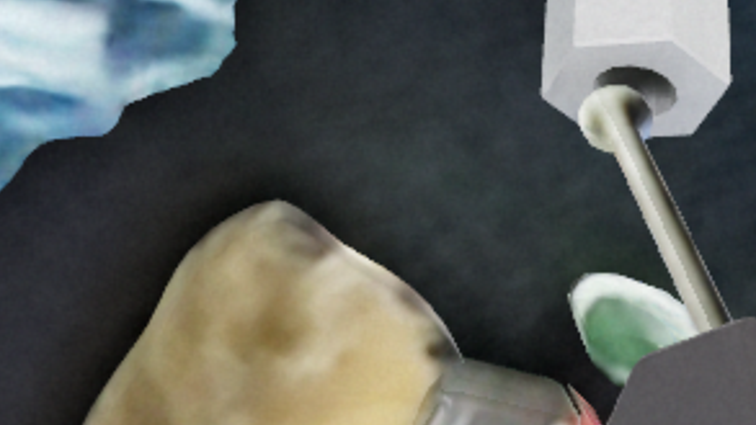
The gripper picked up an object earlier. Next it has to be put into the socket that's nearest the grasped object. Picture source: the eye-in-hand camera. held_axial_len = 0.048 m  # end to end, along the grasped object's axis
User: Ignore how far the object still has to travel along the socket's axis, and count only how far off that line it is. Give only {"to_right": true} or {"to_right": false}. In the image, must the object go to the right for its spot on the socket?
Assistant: {"to_right": true}
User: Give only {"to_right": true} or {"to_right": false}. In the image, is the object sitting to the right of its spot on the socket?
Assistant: {"to_right": false}
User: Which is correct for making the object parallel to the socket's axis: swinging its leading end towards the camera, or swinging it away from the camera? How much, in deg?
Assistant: towards, 18 deg
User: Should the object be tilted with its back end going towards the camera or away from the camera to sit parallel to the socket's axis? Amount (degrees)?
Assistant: away, 18 deg
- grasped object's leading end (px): (613, 113)
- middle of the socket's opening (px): (634, 92)
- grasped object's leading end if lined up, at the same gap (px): (634, 111)
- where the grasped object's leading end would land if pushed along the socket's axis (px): (614, 94)
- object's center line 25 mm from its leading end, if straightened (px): (608, 350)
